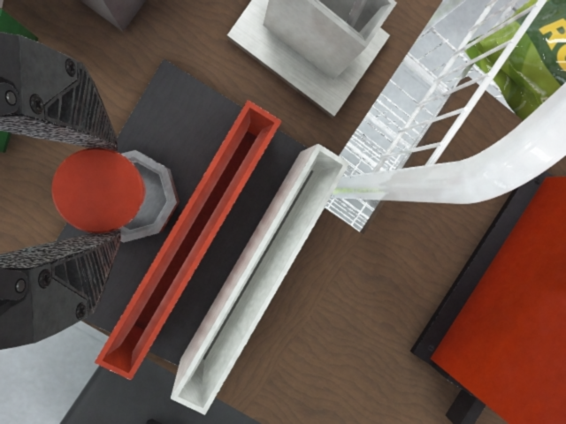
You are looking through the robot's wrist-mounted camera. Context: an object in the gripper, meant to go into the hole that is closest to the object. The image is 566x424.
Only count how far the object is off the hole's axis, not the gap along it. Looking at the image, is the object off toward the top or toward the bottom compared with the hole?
It's off toward the top of the image.
